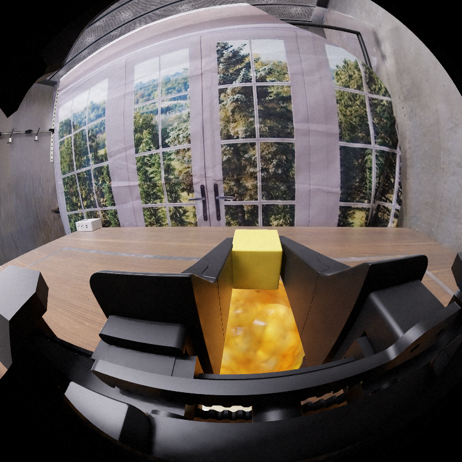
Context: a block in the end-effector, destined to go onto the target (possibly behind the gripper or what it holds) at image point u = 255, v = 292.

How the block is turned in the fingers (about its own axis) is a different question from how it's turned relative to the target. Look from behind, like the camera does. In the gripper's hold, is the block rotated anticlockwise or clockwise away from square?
It's rotated clockwise by 6 degrees.
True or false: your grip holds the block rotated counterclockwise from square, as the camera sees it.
False
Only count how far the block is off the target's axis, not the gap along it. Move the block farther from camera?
No
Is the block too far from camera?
Yes
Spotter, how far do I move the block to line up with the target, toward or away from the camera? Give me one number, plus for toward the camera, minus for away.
+2.8 mm
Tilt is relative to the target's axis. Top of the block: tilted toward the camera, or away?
Toward
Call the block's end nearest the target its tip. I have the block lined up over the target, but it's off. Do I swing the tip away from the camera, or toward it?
Toward the camera.
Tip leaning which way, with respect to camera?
Away from the camera.
